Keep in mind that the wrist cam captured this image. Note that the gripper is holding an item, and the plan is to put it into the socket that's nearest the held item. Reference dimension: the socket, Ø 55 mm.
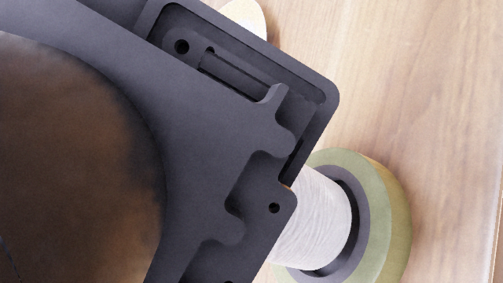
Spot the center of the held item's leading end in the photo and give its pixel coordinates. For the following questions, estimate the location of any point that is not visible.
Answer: [316, 223]
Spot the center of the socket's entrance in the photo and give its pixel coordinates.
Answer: [317, 223]
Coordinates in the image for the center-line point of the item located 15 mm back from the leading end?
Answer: [296, 216]
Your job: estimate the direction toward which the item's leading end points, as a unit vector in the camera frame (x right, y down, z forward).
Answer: [0.76, 0.39, 0.53]
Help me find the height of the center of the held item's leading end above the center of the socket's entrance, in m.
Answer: 0.0040 m
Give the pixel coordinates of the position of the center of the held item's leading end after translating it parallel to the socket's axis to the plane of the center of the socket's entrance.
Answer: [321, 225]
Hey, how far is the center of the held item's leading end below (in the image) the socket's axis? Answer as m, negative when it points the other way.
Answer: +0.0002
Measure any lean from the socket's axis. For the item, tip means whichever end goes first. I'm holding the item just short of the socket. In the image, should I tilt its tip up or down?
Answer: Up
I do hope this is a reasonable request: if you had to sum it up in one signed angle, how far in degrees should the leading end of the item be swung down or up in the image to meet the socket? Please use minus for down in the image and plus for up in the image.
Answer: +5°
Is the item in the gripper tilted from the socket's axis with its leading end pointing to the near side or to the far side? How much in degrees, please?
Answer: Far side, 2 degrees
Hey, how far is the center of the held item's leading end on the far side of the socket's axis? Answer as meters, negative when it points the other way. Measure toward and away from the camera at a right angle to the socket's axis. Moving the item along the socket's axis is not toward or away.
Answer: -0.0027
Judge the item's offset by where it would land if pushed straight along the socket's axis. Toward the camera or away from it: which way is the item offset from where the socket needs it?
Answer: Toward
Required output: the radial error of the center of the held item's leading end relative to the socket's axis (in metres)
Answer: 0.0027 m
